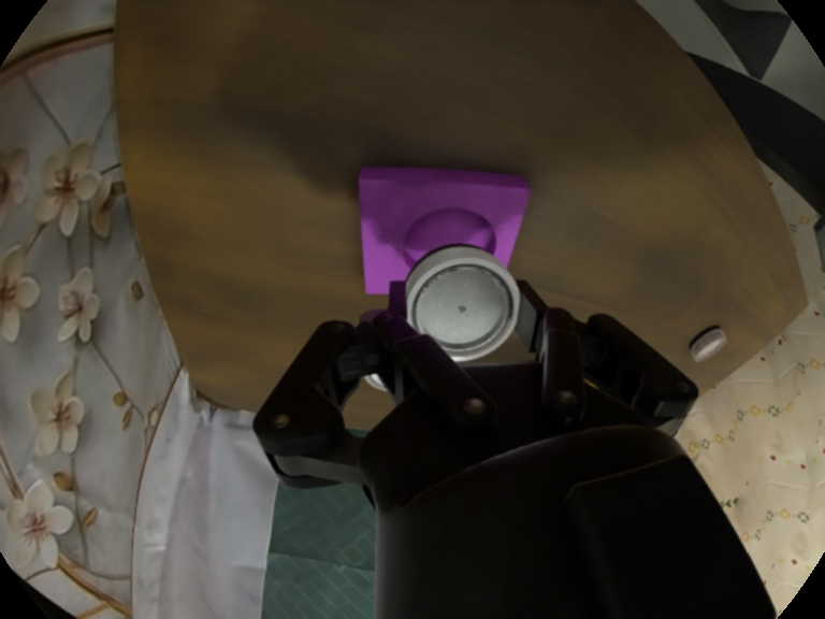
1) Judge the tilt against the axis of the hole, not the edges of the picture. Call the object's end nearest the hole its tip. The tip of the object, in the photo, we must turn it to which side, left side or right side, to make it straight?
right
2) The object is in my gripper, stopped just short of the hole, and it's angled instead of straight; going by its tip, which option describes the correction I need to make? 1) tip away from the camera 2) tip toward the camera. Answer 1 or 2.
2
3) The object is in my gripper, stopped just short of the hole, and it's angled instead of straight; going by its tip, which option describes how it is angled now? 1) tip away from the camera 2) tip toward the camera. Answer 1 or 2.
1
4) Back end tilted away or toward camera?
toward
